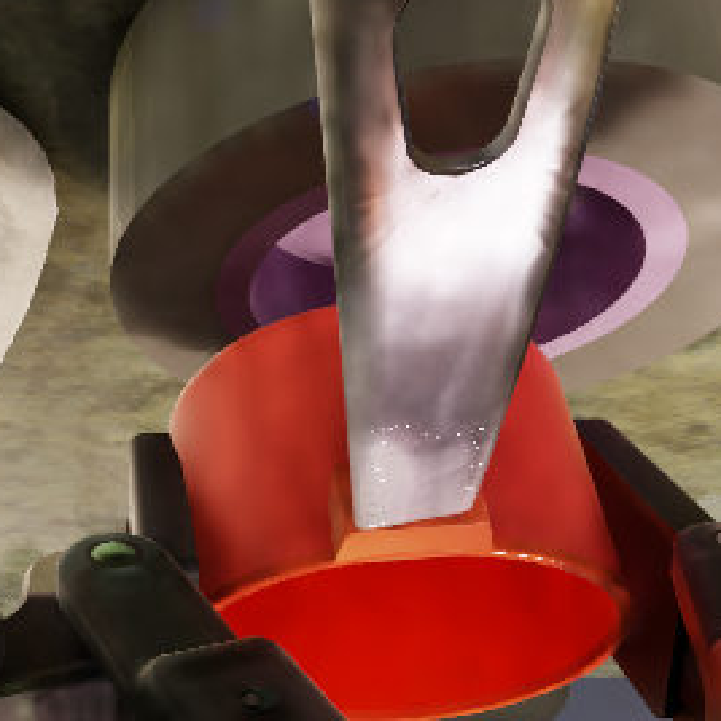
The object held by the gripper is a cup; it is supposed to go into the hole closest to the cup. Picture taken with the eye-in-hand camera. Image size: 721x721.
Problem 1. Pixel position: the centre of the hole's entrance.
[440, 285]

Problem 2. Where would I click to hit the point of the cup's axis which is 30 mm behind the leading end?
[390, 608]

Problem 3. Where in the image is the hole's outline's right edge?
[645, 258]

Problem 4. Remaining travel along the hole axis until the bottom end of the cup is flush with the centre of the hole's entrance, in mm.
17 mm

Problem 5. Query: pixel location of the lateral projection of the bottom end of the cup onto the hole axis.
[456, 393]

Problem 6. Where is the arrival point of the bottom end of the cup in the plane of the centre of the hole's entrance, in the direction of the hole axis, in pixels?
[344, 295]

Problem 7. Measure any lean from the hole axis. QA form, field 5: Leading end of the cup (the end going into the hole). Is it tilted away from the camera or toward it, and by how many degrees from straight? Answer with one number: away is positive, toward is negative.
8°

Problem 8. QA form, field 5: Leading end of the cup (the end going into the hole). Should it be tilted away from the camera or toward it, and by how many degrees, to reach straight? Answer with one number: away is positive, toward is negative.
-8°

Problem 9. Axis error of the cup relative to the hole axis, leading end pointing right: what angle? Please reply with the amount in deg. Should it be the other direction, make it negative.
-3

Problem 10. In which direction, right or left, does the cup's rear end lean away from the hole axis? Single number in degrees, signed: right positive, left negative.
3
